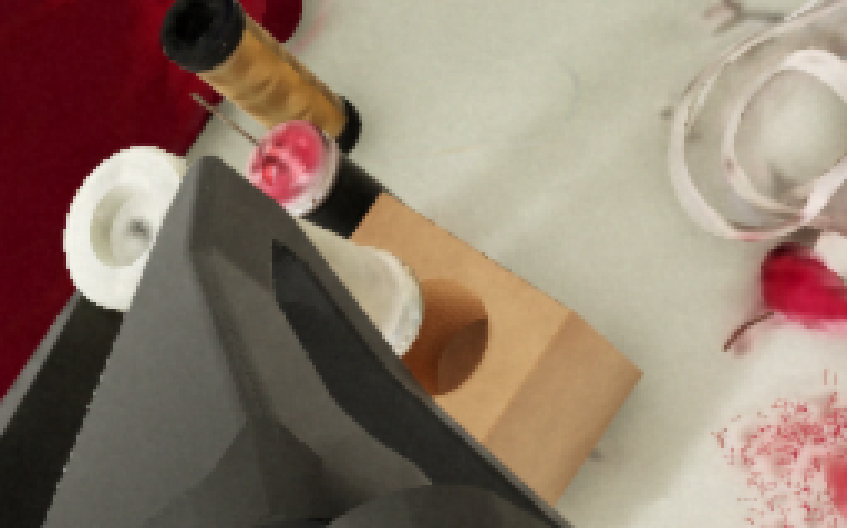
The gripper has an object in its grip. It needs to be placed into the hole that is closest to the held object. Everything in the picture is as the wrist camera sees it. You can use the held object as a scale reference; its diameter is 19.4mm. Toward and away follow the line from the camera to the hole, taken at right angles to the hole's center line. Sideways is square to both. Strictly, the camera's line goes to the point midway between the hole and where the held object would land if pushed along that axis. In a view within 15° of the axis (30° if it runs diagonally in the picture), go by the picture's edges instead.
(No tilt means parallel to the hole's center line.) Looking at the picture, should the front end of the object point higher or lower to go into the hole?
lower

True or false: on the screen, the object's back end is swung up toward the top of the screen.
False

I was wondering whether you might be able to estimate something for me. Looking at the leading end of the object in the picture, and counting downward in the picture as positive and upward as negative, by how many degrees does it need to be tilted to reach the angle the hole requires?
+6°

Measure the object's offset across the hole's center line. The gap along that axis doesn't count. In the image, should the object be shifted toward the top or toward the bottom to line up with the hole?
Toward the top

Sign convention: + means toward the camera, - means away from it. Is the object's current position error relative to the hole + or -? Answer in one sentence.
The error is +.

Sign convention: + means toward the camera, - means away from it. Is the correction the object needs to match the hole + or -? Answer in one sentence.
The correction is -.
